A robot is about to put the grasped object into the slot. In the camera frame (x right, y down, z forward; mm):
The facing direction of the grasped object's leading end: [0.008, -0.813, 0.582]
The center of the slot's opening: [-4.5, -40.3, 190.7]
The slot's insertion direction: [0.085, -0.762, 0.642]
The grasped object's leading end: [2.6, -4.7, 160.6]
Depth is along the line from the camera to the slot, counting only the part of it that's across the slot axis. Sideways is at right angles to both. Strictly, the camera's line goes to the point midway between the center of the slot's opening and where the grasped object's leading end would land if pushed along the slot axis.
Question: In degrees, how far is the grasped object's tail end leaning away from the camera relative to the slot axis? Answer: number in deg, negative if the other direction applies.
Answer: 4
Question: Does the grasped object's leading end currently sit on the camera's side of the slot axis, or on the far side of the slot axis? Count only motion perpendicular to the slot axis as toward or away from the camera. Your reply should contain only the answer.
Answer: camera's side
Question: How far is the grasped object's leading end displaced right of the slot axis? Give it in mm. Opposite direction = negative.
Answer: 10.9
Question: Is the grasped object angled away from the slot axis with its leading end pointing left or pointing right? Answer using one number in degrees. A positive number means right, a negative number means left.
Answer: -5
